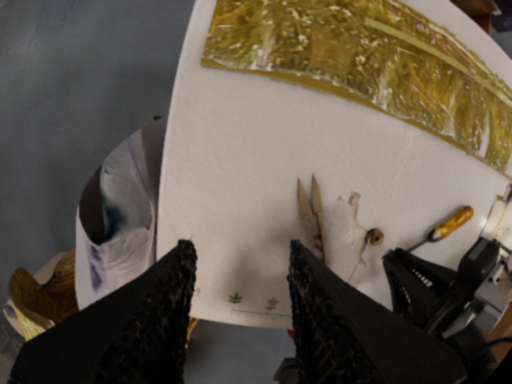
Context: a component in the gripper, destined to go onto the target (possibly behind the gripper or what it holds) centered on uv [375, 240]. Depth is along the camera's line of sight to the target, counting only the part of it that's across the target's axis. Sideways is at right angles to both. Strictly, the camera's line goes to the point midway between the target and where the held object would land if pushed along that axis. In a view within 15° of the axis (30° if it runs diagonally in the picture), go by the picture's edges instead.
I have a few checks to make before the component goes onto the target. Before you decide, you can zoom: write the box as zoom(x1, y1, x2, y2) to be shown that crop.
zoom(330, 210, 430, 310)
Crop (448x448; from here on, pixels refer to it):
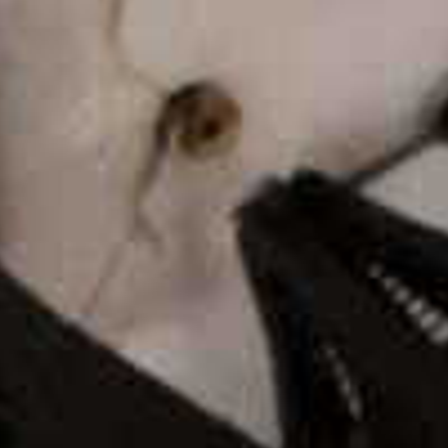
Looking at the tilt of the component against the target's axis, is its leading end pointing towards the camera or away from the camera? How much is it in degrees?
3° towards
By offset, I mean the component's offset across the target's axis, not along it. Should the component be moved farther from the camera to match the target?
No
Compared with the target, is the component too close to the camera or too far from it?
Too far
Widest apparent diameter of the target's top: 88 px
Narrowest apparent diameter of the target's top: 62 px
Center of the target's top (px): (206, 134)
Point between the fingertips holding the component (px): (268, 197)
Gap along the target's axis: 0.0250 m
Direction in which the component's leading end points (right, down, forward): [-0.25, -0.18, 0.95]
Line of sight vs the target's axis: 44°
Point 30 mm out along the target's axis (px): (258, 195)
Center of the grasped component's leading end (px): (261, 205)
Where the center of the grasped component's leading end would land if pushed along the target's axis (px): (218, 154)
